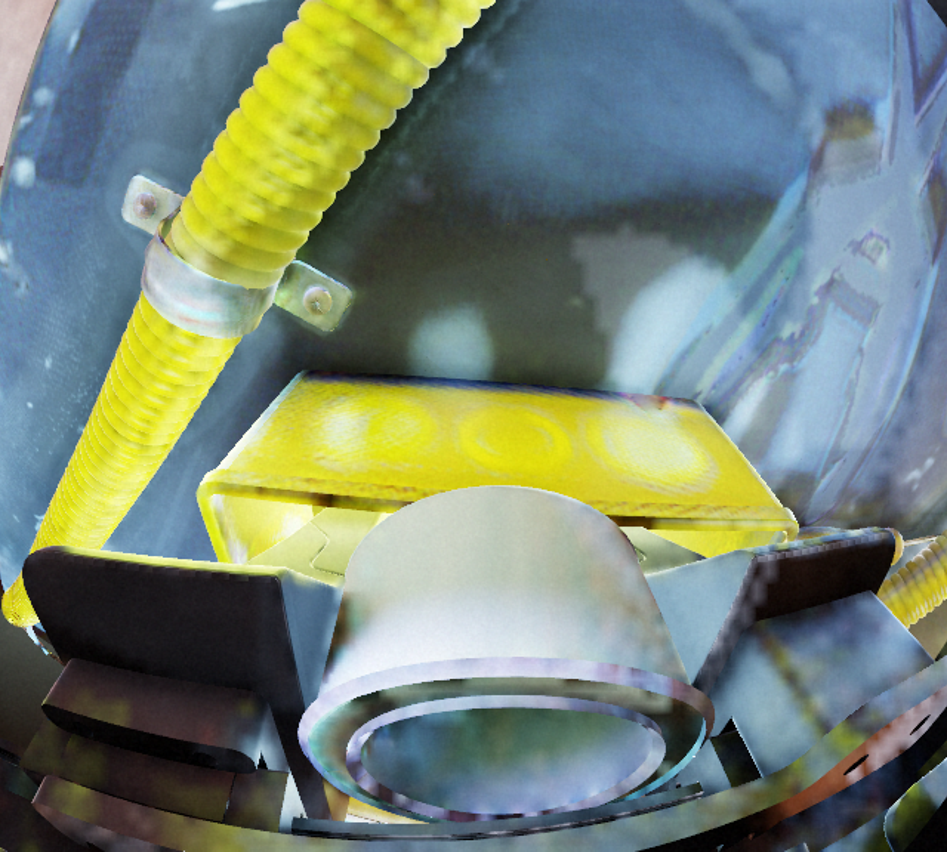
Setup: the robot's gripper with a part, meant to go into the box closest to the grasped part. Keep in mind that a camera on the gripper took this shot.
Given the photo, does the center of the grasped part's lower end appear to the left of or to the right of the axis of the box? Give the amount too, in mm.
Left, 0.4 mm
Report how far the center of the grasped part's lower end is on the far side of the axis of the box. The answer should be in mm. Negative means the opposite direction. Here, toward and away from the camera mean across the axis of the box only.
-33.8
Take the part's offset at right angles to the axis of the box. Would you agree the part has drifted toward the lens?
Yes
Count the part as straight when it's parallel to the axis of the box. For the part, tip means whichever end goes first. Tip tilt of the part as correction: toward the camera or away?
As correction, the tip should be tilted 6° toward the camera.
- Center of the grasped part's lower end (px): [491, 610]
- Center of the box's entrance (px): [494, 629]
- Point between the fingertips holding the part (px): [443, 490]
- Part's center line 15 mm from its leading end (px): [490, 713]
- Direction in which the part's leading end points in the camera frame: [0.14, -0.47, 0.87]
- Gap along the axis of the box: 18.0 mm
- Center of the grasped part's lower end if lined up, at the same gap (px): [492, 710]
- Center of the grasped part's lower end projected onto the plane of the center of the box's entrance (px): [490, 511]
